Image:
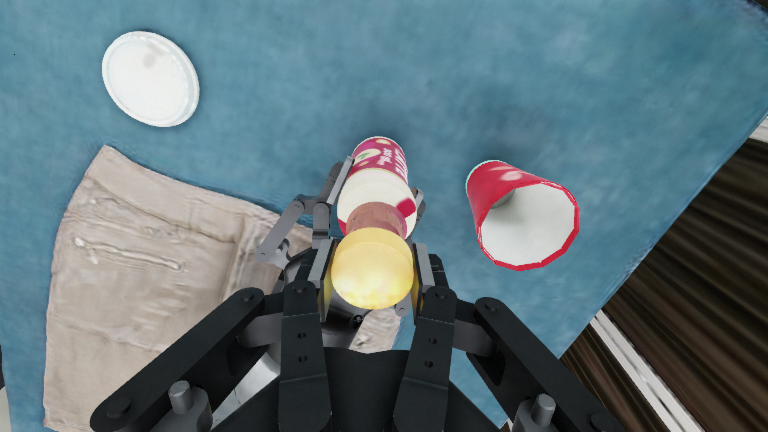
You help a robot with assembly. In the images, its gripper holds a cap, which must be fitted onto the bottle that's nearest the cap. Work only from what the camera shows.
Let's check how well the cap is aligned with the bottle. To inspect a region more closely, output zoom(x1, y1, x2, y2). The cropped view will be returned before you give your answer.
zoom(280, 160, 440, 320)
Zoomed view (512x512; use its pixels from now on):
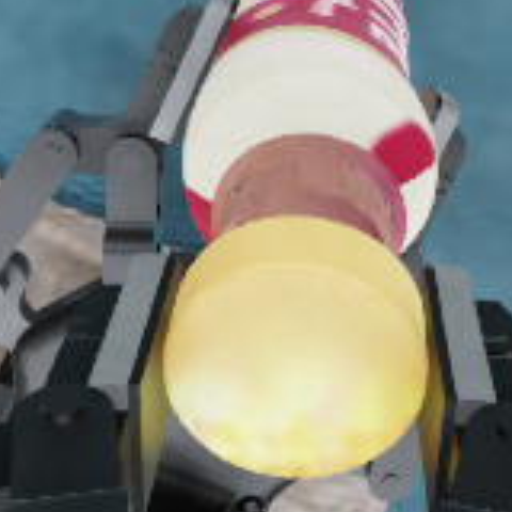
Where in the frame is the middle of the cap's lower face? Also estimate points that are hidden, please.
[302, 315]
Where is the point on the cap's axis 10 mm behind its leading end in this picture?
[299, 353]
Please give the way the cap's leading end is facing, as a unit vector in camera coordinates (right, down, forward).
[0.01, -0.47, 0.88]
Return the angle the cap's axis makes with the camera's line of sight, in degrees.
35 degrees
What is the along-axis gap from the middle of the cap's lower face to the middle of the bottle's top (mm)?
29 mm
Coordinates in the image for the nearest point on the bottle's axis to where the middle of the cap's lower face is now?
[301, 355]
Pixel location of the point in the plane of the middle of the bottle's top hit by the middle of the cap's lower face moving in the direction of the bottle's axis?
[306, 230]
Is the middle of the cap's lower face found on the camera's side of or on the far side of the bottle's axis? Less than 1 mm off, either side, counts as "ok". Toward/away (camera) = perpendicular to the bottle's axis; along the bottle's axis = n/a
camera's side
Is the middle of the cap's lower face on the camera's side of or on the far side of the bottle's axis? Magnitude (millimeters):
camera's side, 8 mm
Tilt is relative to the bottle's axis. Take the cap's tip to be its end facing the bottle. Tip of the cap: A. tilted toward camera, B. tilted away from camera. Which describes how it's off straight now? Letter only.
A
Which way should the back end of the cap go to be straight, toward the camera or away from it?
Toward the camera, by 3°.
